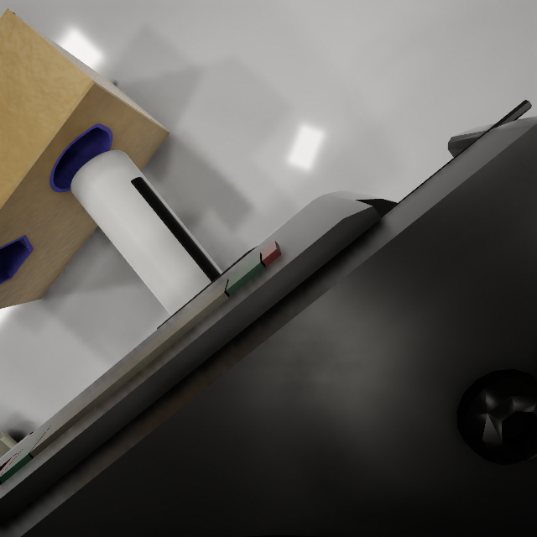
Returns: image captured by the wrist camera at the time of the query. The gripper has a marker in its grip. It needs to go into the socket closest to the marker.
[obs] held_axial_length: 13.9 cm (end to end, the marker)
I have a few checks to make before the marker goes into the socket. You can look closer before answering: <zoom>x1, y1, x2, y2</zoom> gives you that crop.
<zoom>40, 140, 290, 390</zoom>
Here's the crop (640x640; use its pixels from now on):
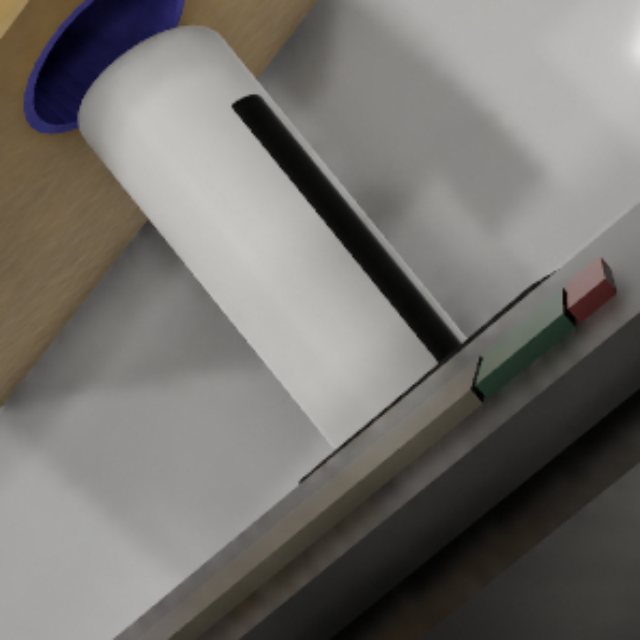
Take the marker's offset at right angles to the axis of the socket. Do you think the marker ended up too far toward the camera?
No
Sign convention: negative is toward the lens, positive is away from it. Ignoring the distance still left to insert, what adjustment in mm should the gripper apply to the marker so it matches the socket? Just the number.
-3.6
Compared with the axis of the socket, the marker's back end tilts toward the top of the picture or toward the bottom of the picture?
down
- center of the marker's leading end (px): (143, 74)
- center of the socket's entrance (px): (109, 47)
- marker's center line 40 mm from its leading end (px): (393, 383)
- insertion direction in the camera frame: [-0.76, -0.65, 0.03]
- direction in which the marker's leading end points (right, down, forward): [-0.63, -0.77, 0.03]
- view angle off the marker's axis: 68°
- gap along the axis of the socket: 2.8 mm
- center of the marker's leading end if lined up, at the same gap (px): (130, 65)
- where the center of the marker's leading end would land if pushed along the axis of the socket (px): (122, 56)
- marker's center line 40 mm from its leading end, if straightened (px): (445, 332)
